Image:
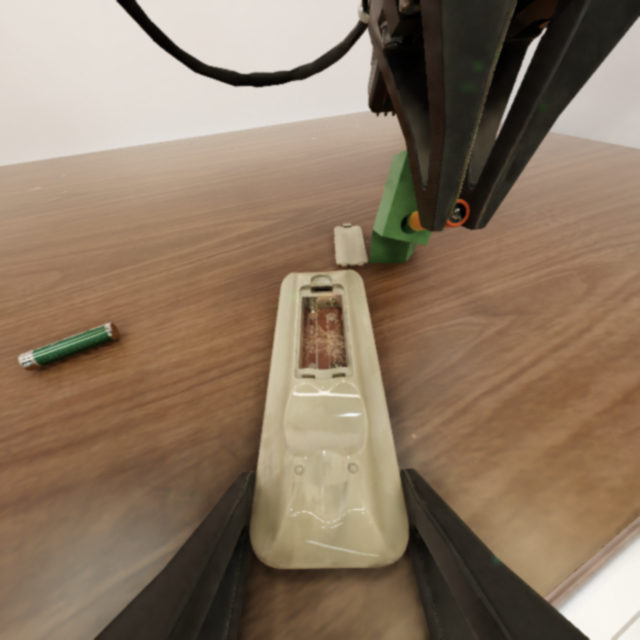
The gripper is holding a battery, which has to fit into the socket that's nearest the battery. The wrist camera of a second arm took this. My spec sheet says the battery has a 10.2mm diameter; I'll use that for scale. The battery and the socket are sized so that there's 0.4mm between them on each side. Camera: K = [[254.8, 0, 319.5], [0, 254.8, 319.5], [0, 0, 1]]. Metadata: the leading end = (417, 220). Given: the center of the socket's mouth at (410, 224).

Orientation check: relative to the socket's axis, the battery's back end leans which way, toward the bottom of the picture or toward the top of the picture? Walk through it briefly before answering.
Leading end at (417, 220)
30 mm back along its center line: (442, 216)
If it were straight, that would be at (440, 228)
The difference has a component of 12.1 px toward the top of the picture
At about 2.6 px/mm, that's 12.1 / 2.6 = 4.7 mm
Its back end leans asin(4.7 / 30) = 9° that way, so its leading end points toward the bottom of the picture
So: Up
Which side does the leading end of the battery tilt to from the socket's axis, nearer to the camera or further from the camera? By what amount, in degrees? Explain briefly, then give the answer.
Leading end at (417, 220)
30 mm back along its center line: (442, 216)
If it were straight, that would be at (440, 228)
The difference has a component of 3.4 px nearer to the camera
At about 2.17 px/mm, that's 3.4 / 2.17 = 1.6 mm
Its back end leans asin(1.6 / 30) = 3° that way, so its leading end points further from the camera
So: 3° further
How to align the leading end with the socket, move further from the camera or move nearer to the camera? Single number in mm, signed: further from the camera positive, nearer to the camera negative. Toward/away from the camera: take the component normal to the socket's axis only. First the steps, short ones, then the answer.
Leading end at (417, 220), socket at (410, 224)
Gap along the axis ≈ 3.6 mm
Pushed straight in, it lands at (415, 220)
Its miss has a component of 3.2 px further from the camera
Scale that way ≈ 1.72 px/mm
Offset = 3.2 / 1.72 = 1.9 mm
So: -1.9
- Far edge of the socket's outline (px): (419, 227)
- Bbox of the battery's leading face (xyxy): [408, 210, 427, 230]
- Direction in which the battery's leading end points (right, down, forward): [0.01, -0.30, 0.95]
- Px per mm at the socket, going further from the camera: 1.7
